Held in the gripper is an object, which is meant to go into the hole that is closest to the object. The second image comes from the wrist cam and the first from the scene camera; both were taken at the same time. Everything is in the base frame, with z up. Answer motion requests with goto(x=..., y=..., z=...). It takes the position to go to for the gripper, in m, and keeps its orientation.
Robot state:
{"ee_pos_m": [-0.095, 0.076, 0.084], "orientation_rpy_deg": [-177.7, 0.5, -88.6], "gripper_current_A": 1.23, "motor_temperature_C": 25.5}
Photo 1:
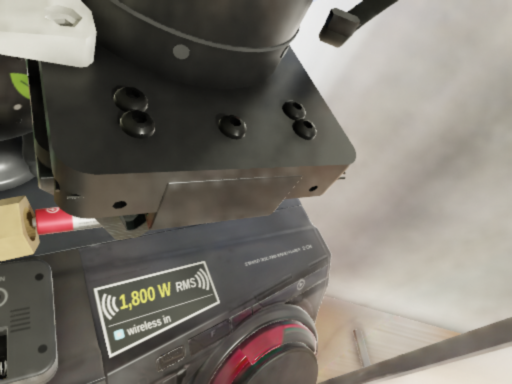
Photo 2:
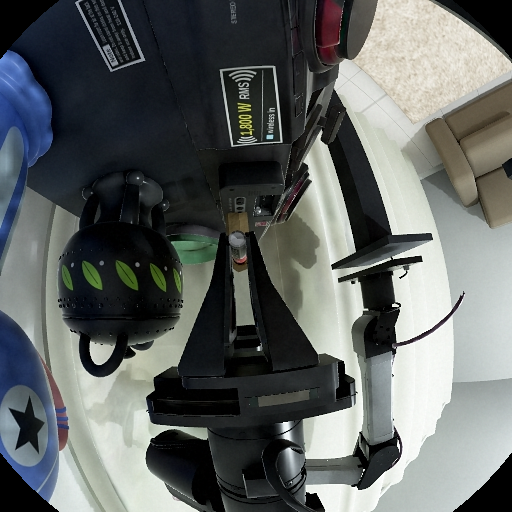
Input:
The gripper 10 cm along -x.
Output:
goto(x=-0.195, y=0.076, z=0.084)
